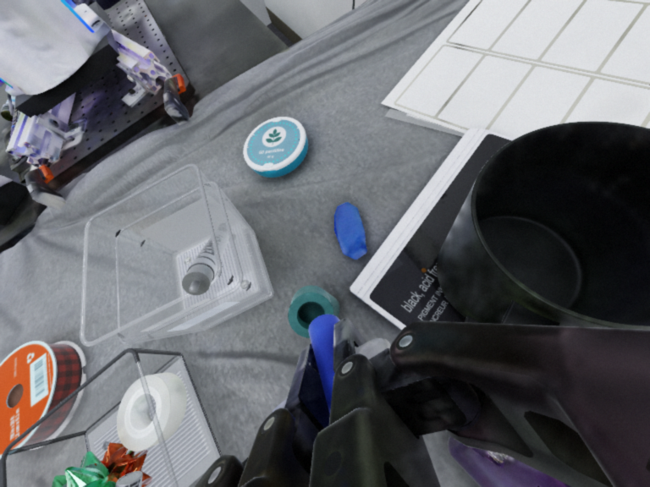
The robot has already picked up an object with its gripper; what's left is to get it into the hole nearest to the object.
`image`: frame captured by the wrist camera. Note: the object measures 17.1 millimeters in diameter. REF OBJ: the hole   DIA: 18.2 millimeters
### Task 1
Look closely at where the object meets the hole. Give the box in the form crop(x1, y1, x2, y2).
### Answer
crop(280, 280, 380, 380)
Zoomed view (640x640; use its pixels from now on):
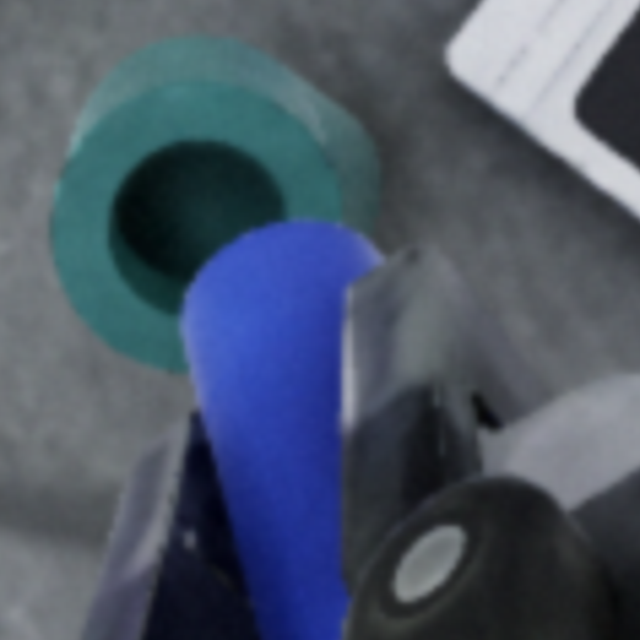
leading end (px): (286, 305)
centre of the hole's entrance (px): (198, 229)
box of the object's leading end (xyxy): [180, 217, 390, 390]
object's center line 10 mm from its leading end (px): (316, 398)
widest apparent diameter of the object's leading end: 216 px
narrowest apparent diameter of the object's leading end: 163 px
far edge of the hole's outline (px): (204, 318)
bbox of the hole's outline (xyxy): [108, 139, 287, 318]
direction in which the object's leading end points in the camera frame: [-0.22, -0.38, 0.90]
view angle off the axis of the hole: 17°
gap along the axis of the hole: 34.3 mm
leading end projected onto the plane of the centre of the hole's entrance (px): (268, 186)
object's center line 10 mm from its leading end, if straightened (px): (294, 353)
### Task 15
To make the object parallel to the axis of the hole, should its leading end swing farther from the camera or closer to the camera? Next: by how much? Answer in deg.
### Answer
23° farther
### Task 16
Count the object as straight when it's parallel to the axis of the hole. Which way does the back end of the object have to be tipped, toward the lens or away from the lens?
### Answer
Toward the lens
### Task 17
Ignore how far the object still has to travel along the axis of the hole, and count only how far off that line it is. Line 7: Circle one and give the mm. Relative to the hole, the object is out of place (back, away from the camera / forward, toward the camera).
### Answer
Forward, toward the camera, 3.7 mm
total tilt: 24°
